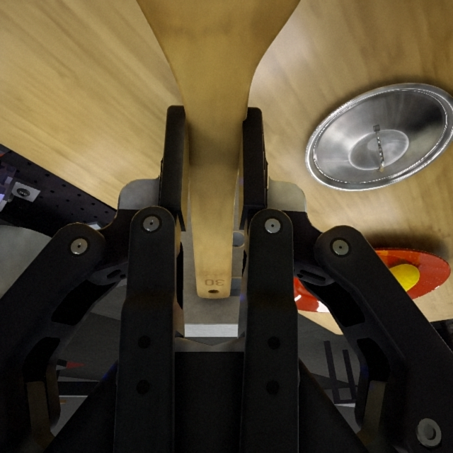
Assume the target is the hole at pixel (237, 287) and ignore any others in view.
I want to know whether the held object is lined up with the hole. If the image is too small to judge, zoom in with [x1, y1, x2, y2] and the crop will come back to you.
[150, 180, 320, 350]
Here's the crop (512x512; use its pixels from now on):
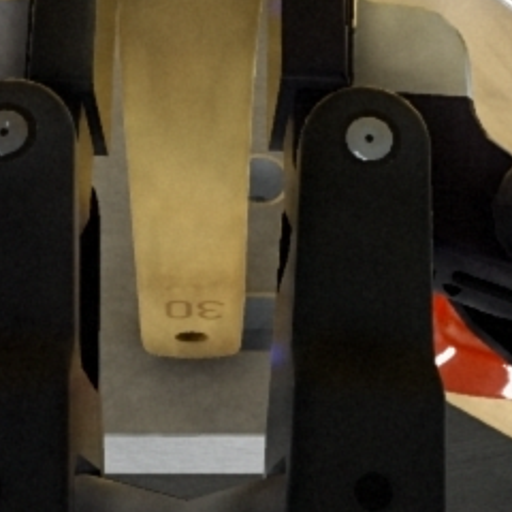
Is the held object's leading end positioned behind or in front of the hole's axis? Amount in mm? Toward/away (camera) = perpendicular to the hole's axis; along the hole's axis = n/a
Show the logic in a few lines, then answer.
Leading end at (192, 342), hole at (263, 323)
Gap along the axis ≈ 0.7 mm
Pushed straight in, it lands at (192, 343)
Its miss has a component of 24.8 px toward the viewer
Scale that way ≈ 3.7 px/mm
Offset = 24.8 / 3.7 = 6.7 mm
Answer: 6.7 mm in front
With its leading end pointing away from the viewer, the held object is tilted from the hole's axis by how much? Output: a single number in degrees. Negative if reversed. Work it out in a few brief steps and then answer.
Leading end at (192, 342)
50 mm back along its center line: (191, 257)
If it were straight, that would be at (190, 260)
The difference has a component of 3.0 px away from the viewer
At about 4.31 px/mm, that's 3.0 / 4.31 = 0.7 mm
Its rear end leans asin(0.7 / 50) = 1° that way, so its leading end points toward the viewer
Answer: -1
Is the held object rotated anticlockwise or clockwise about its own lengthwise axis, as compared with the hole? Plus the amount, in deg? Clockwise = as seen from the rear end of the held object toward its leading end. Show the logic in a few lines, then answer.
Across its leading end, its midline runs from (161, 342) to (222, 343)
Matched to the hole, that would run from (161, 342) to (222, 343)
So it's rolled about 0°
Answer: 0°
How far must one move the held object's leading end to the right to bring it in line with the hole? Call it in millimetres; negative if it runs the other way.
+18.0
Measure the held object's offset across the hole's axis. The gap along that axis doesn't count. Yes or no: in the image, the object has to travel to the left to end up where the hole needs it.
No
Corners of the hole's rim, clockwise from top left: (207, 296), (317, 297), (320, 351), (206, 350)
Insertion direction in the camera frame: [-0.03, 0.52, 0.85]
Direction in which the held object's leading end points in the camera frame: [-0.03, 0.54, 0.84]
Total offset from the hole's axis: 19.2 mm
